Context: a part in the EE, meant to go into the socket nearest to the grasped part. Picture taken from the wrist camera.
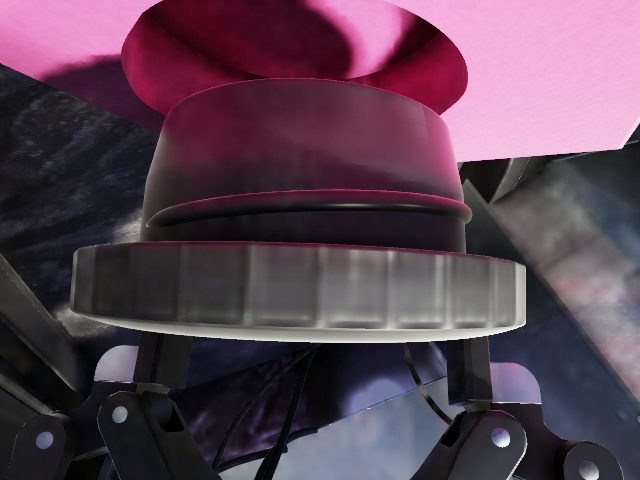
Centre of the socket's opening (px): (294, 96)
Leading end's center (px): (308, 142)
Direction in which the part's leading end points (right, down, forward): [0.03, -0.99, 0.12]

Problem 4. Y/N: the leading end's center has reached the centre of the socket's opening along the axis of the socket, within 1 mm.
No
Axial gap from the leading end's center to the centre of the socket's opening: 8.6 mm
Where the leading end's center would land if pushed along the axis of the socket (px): (309, 107)
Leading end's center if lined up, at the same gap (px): (292, 133)

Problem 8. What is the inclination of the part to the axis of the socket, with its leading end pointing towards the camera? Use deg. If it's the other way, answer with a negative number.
-0.5

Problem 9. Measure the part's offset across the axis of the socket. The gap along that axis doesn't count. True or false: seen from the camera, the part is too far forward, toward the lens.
False

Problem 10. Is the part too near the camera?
No

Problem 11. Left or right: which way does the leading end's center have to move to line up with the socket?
Left
